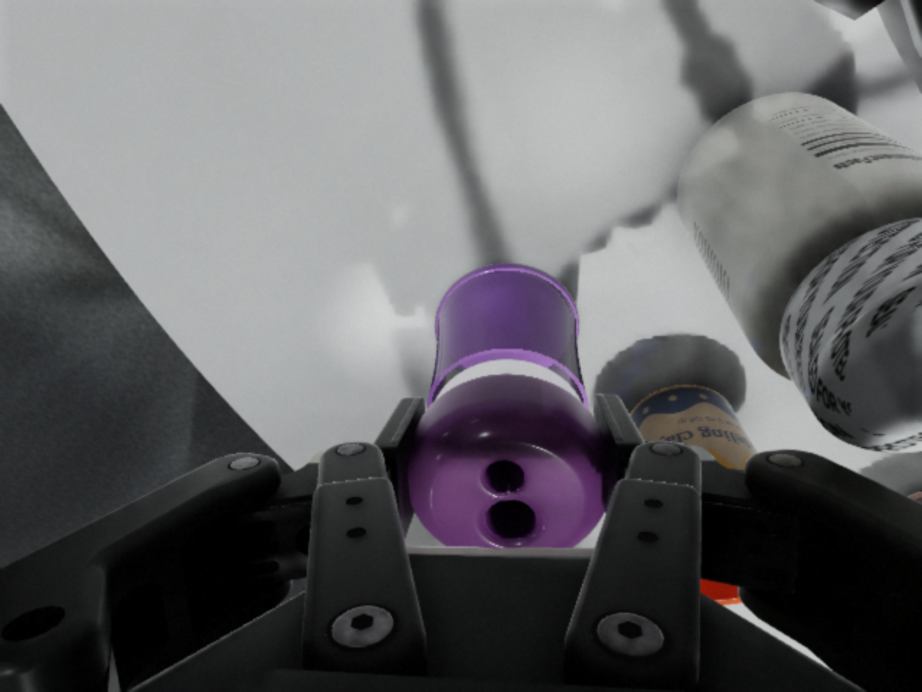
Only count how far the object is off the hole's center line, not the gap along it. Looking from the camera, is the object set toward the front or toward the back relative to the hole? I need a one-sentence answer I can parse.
It is set toward the front.

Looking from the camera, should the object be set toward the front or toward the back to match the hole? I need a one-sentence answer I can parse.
It should be set toward the back.

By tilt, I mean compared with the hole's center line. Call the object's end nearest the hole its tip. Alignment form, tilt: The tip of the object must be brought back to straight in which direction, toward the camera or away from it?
The tip must be brought back 9° toward the camera.

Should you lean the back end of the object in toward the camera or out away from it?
away

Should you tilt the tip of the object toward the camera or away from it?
toward
